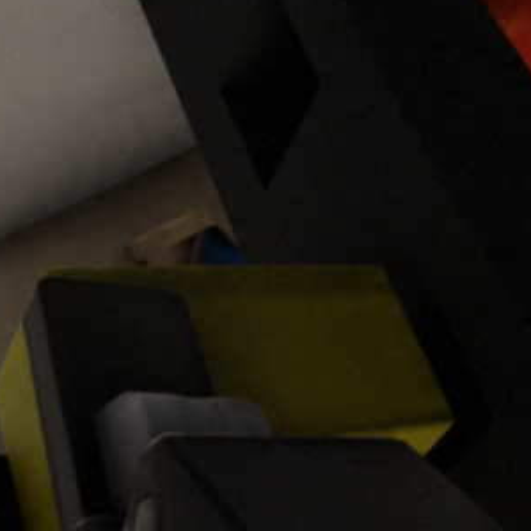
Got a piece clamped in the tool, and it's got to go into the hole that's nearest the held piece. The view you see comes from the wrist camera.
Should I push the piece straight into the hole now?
No. Tilt the piece's back end 3° away from the camera, pivoting on its leading end. Then guide it straight in.
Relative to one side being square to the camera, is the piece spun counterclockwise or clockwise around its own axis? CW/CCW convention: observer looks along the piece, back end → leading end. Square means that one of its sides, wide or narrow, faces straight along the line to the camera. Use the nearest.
Counterclockwise
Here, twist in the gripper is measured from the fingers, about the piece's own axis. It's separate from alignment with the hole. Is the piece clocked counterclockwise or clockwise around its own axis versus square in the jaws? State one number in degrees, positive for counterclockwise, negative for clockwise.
-8
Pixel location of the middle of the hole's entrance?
(410, 386)
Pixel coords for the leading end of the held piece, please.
(377, 388)
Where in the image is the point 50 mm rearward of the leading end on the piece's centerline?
(103, 416)
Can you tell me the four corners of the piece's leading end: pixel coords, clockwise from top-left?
(383, 262), (462, 422), (372, 513), (307, 360)
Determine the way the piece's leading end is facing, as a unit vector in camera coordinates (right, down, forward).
[0.82, 0.01, 0.57]
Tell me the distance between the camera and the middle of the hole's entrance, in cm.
19.2 cm
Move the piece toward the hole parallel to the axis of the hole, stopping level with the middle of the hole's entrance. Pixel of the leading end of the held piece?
(409, 384)
